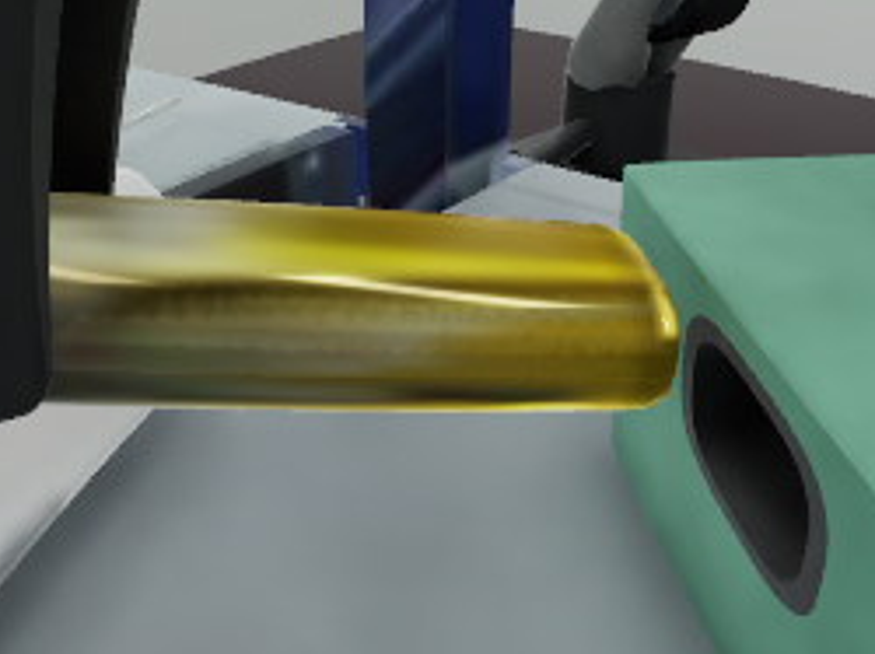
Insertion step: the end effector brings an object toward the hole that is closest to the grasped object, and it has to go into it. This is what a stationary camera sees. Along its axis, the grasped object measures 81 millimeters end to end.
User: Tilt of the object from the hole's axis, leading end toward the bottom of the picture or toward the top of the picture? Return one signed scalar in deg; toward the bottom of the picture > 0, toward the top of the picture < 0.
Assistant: 6.9
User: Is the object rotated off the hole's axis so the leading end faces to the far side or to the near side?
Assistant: far side
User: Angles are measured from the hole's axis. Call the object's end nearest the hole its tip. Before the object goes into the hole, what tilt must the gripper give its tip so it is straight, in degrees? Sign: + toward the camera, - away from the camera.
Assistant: +5.7°
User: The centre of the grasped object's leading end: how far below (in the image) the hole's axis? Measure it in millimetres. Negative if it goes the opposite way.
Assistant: -14
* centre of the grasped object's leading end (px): (644, 311)
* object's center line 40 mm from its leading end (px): (164, 295)
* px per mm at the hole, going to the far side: 4.3
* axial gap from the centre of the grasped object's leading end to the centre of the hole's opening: 7 mm
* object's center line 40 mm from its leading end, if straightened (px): (174, 363)
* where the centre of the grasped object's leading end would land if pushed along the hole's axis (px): (717, 303)
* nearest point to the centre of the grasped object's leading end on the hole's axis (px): (669, 470)
